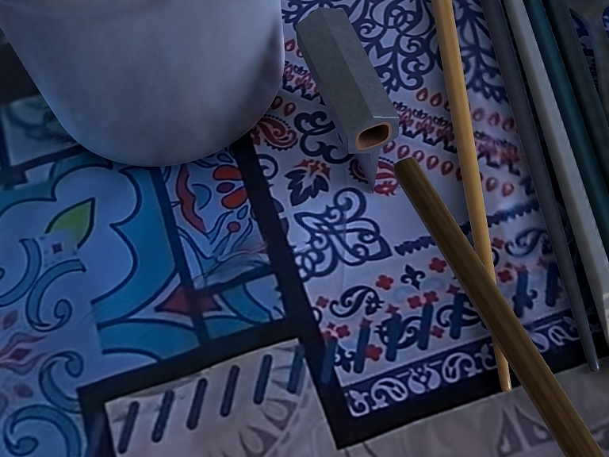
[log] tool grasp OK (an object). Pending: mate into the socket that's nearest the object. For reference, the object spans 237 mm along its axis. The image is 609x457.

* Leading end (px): (403, 165)

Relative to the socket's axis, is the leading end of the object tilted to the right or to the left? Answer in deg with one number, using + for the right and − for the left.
-4

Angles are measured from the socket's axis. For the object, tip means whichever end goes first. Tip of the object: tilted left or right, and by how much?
Left by 4°

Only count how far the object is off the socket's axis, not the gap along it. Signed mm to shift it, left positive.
4 mm

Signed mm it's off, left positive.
-4 mm
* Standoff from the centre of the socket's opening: 14 mm
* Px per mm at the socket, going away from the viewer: 1.8

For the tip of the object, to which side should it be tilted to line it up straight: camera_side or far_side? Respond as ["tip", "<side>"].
["tip", "camera_side"]

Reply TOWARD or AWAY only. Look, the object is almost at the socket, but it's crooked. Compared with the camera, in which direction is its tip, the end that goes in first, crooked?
AWAY

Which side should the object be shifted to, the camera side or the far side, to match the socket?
The far side, 2 mm.
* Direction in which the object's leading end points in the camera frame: [-0.34, -0.71, 0.62]
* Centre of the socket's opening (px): (373, 136)
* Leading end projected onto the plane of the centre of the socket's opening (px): (384, 127)
